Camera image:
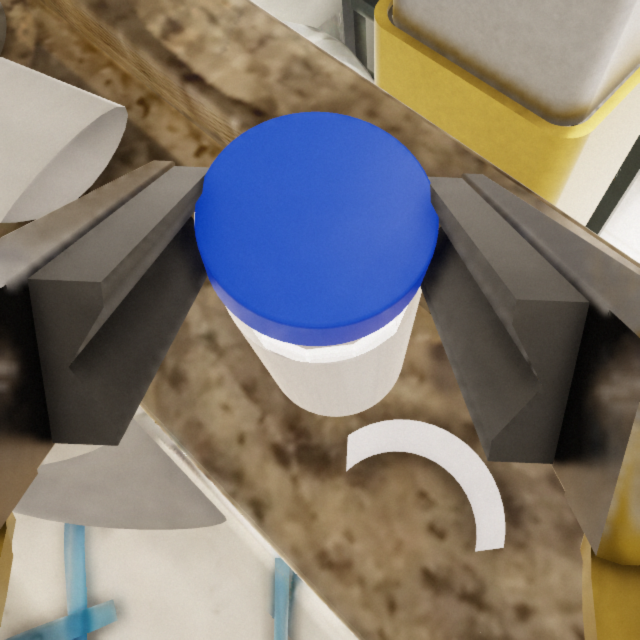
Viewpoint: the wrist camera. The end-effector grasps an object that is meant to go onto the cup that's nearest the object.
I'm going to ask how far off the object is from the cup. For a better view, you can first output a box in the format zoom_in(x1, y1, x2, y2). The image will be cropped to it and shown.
zoom_in(110, 20, 480, 390)
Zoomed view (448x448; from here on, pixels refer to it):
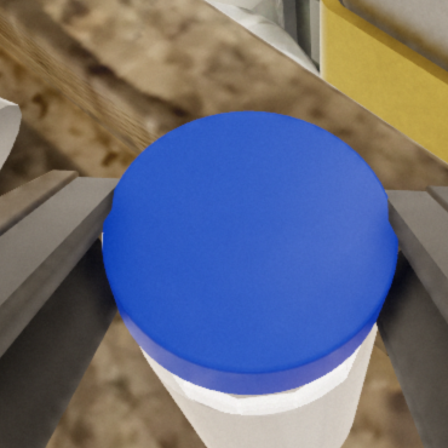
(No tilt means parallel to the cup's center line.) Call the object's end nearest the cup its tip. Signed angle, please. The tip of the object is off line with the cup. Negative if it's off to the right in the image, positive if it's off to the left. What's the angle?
5°
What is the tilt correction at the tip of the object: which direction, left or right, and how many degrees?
Right, 5°
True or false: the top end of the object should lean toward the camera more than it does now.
False
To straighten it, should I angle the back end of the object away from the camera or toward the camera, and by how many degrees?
Away from the camera, 4 degrees
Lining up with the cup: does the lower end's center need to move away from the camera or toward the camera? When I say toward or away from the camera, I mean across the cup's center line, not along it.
Toward
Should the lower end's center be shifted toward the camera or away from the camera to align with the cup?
Toward
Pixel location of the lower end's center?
(249, 263)
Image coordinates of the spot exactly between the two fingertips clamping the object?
(249, 241)
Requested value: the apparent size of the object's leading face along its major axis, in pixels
276 px
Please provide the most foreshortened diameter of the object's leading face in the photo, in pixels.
247 px
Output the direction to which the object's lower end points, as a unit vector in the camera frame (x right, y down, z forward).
[-0.02, 0.34, 0.94]
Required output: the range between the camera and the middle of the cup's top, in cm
13.5 cm
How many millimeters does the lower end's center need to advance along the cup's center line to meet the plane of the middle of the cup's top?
10 mm
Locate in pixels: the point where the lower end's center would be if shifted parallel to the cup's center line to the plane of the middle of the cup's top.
(254, 292)
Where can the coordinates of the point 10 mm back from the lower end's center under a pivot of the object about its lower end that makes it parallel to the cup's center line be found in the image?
(243, 230)
